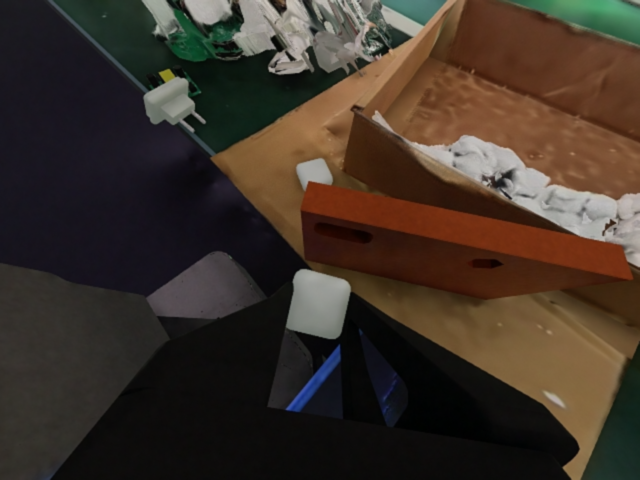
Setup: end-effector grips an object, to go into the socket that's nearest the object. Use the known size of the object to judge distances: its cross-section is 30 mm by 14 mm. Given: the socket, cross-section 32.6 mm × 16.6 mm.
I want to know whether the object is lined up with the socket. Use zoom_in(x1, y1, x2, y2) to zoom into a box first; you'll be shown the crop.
zoom_in(220, 180, 420, 380)
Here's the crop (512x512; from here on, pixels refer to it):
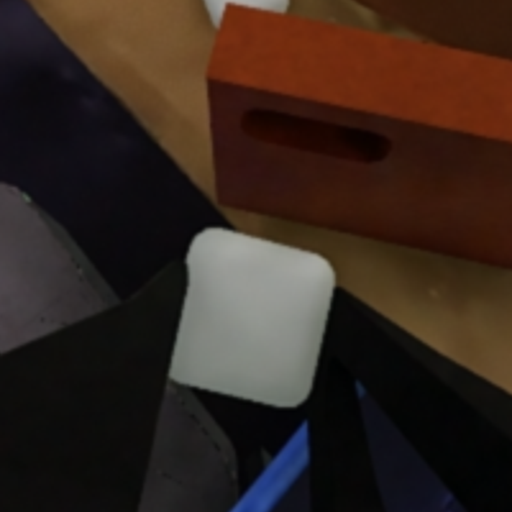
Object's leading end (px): [267, 241]
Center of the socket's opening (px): [314, 137]
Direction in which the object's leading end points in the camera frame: [0.25, -0.95, 0.19]
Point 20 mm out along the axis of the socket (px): [297, 225]
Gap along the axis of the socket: 23.6 mm
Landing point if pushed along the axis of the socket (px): [289, 138]
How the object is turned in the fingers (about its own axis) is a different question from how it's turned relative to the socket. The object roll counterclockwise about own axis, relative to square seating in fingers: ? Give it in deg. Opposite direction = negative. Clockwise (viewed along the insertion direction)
1
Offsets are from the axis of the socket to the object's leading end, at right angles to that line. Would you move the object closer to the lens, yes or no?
Yes
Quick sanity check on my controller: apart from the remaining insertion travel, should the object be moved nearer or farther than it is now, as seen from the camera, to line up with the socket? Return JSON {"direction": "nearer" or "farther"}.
{"direction": "nearer"}
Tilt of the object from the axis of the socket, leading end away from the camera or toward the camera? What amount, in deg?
Toward, 11 degrees
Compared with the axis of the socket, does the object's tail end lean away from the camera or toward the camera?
Away
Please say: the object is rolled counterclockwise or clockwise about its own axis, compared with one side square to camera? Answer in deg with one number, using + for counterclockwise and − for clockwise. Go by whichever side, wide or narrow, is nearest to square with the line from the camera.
-10
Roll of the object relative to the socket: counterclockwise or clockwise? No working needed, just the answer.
Clockwise
